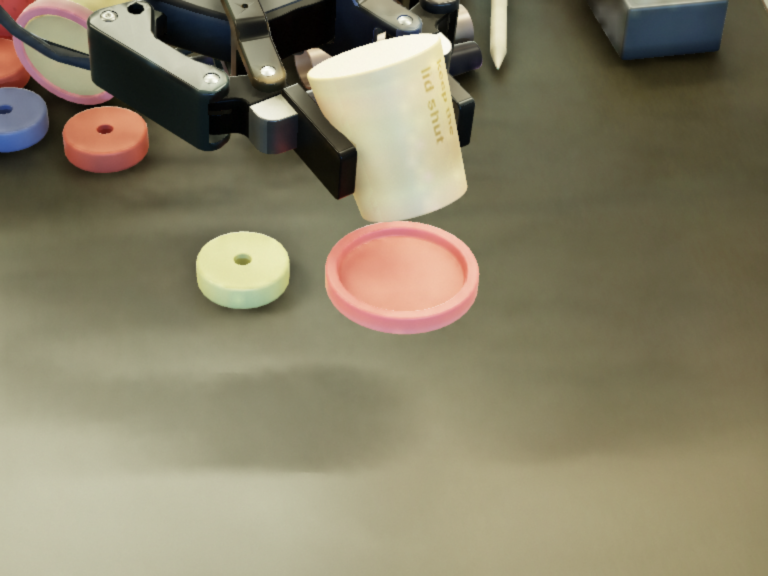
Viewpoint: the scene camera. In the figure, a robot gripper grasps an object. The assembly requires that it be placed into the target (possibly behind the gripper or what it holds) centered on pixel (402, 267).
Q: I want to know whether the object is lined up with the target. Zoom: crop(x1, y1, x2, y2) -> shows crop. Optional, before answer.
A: crop(240, 0, 630, 390)
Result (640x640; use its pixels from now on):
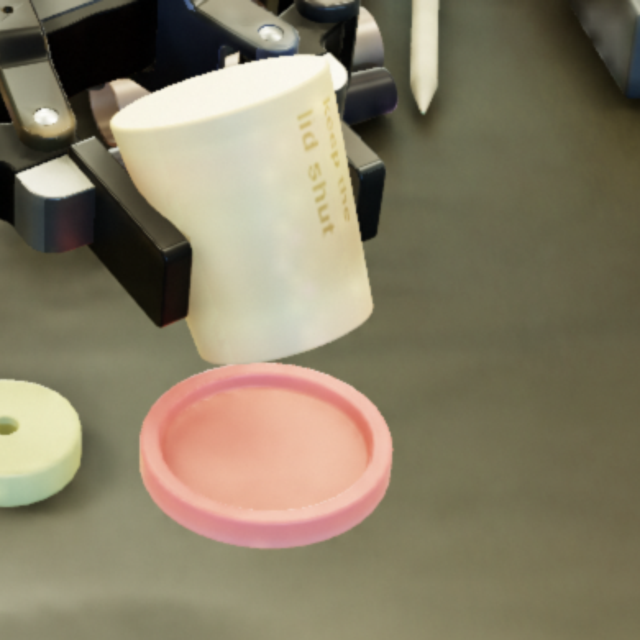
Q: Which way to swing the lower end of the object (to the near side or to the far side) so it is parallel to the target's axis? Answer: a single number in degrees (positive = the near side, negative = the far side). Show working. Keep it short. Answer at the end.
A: If it were straight, the object would be seen about 53° from end-on
It's seen about 74° from end-on
Its rear end leans 74 - 53 = 21° to the far side, so its lower end points to the near side
Final answer: -21
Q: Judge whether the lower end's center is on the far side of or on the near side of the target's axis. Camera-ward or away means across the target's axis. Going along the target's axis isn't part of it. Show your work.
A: Lower end at [286, 331], target at [266, 439]
Gap along the axis ≈ 28.1 mm
Pushed straight in, it lands at [281, 435]
Its miss has a component of 4.8 px to the far side
Scale that way ≈ 2.97 px/mm
Offset = 4.8 / 2.97 = 1.6 mm
Final answer: far side
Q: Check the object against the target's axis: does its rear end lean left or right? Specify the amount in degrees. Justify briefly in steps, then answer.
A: Lower end at [286, 331]
50 mm back along its center line: [221, 102]
If it were straight, that would be at [297, 128]
The difference has a component of 77.8 px left
At about 5.03 px/mm, that's 77.8 / 5.03 = 15.5 mm
Its rear end leans asin(15.5 / 50) = 18° that way, so its lower end points right
Final answer: 18 deg left
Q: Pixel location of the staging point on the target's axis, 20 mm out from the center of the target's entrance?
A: [269, 365]
